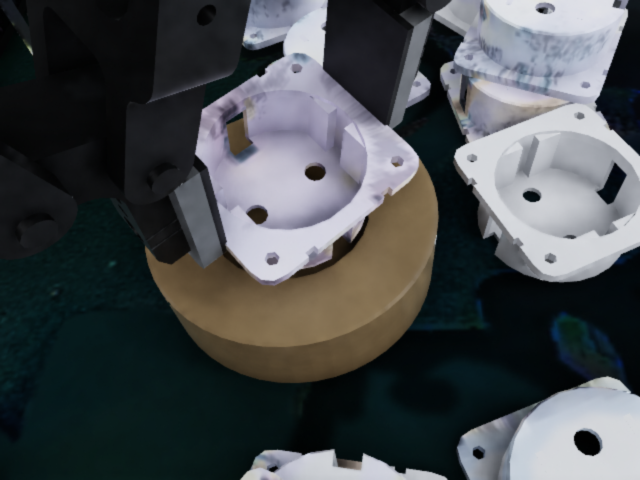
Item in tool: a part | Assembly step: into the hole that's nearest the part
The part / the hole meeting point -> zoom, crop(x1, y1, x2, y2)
crop(100, 50, 430, 380)
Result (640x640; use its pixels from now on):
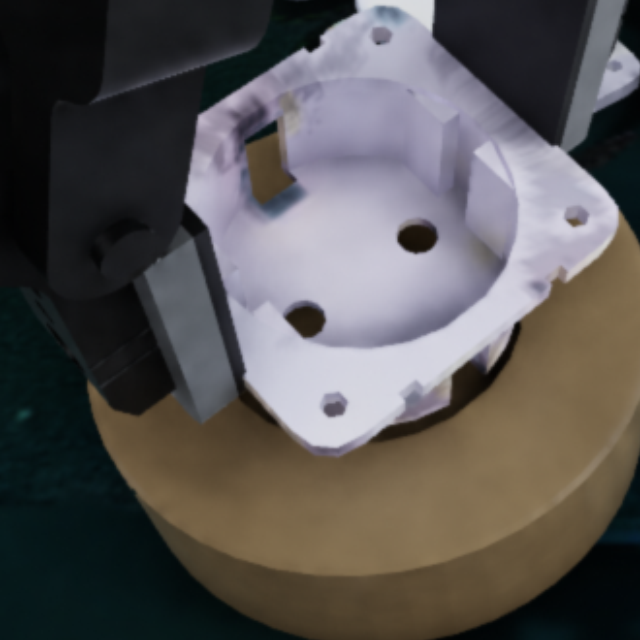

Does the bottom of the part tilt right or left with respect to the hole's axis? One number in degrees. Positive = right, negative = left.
-5

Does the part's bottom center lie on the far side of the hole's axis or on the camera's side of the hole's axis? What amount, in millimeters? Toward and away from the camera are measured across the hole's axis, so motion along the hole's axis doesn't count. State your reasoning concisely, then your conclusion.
Bottom at (361, 283), hole at (366, 308)
Gap along the axis ≈ 5.8 mm
Pushed straight in, it lands at (367, 309)
Its miss has a component of 1.3 px towards the camera
Scale that way ≈ 5.84 px/mm
Offset = 1.3 / 5.84 = 0.2 mm
Answer: 0.2 mm to the camera's side

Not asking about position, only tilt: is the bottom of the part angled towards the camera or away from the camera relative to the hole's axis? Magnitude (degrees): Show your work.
If it were straight, the part would be seen about 39° from end-on
It's seen about 29° from end-on
Its rear end leans 39 - 29 = 10° towards the camera, so its bottom points away from the camera
Answer: 10° away

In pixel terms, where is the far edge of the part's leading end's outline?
(335, 154)

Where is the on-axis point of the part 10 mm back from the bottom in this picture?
(360, 243)

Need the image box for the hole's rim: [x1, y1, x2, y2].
[213, 192, 522, 443]

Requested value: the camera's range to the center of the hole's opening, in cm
15.4 cm

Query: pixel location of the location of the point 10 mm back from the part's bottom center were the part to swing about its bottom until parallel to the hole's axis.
(350, 233)
